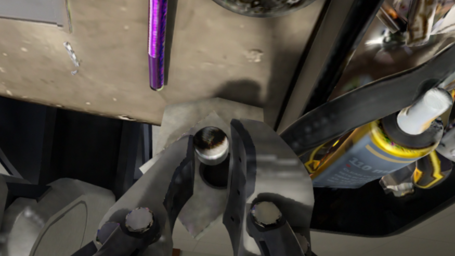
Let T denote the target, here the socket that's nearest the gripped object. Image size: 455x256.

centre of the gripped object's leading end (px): (212, 150)
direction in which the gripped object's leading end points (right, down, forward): [-0.03, 0.28, 0.96]
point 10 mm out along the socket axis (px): (219, 164)
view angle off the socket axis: 14 deg
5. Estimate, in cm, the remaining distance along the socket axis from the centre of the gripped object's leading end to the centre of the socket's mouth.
Hard to tell when looking along the axis: roughly 0.6 to 2.2 cm. A look from the side would settle it.
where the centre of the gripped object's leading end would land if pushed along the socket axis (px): (213, 160)
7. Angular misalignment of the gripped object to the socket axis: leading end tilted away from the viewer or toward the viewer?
away
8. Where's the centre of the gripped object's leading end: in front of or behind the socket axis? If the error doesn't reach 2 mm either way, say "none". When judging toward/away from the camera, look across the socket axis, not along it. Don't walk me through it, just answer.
behind
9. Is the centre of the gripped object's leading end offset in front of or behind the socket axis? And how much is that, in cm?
behind, 0.5 cm
